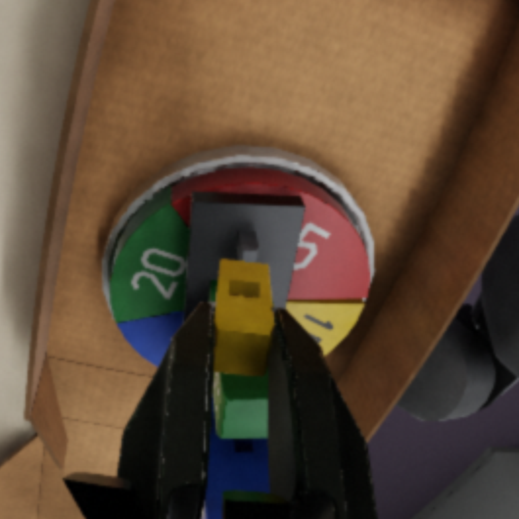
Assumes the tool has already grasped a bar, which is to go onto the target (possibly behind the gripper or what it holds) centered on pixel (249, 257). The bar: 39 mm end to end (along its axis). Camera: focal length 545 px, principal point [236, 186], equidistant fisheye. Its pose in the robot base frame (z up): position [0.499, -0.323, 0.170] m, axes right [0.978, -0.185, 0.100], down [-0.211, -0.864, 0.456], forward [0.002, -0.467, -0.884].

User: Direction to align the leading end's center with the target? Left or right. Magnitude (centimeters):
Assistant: 0.40 cm right

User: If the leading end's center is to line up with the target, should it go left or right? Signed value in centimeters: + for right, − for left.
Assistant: 0.40

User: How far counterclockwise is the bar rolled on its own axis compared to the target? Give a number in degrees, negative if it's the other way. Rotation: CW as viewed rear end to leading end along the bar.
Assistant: -2

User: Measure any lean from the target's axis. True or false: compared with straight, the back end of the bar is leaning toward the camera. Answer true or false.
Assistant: true

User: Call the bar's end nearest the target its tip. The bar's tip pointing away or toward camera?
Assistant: away

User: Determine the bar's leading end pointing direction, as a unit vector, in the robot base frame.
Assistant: [0.07, -0.22, -0.97]

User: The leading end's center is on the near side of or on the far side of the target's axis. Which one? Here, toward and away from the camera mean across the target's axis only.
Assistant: near side

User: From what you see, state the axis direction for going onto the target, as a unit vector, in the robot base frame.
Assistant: [0.00, 0.00, -1.00]

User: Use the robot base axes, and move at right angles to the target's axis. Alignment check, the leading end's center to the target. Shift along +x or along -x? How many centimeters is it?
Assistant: 0.38 cm +x

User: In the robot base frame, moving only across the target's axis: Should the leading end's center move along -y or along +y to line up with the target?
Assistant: -y

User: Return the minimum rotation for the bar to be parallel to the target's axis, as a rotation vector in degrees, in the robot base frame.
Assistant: [13, 4, 0]

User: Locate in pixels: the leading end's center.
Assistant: [241, 282]

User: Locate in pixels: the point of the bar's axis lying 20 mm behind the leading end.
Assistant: [241, 315]

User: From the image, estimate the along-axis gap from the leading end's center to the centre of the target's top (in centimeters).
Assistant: 2.42

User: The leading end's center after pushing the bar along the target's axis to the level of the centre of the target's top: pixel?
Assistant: [233, 238]

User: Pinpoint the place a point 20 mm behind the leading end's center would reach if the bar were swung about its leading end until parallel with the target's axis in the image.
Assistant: [249, 327]

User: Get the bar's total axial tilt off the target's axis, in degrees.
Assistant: 14
